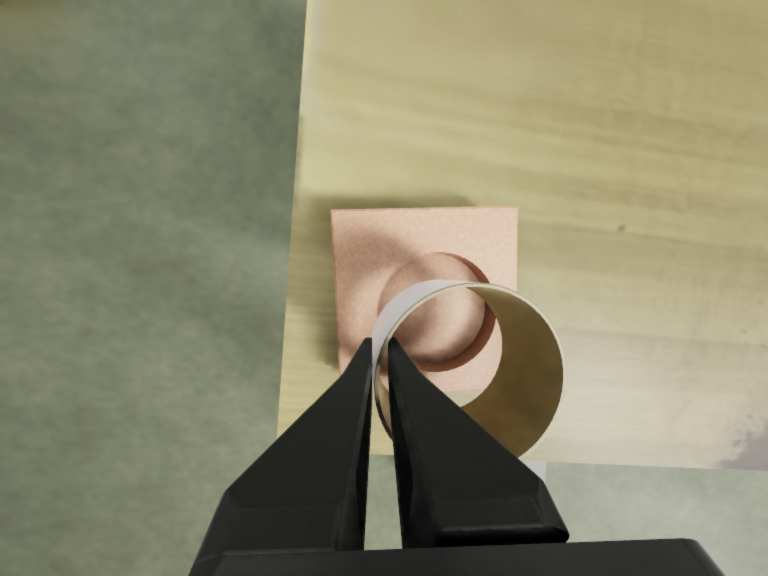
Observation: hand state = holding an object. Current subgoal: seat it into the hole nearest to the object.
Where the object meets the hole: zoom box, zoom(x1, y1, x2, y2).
zoom(280, 130, 560, 410)
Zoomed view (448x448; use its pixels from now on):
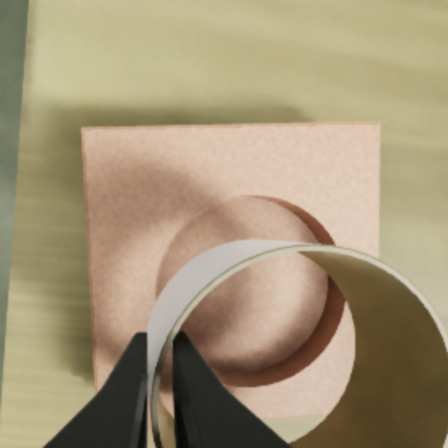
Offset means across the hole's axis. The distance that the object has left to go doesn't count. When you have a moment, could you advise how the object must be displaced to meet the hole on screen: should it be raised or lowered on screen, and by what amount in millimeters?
Raised, 16.1 mm
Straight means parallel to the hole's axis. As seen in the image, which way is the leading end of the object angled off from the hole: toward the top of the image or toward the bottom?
bottom
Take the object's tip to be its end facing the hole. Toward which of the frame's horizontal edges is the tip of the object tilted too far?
Toward the bottom edge
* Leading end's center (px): x=254, y=348
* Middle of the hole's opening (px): x=252, y=293
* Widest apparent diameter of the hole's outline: 195 px
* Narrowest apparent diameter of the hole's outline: 187 px
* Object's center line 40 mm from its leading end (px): x=297, y=390
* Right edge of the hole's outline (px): x=346, y=291
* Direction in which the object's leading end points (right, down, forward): [-0.08, -0.06, 1.00]
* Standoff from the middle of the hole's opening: 23.2 mm
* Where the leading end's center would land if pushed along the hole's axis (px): x=238, y=331
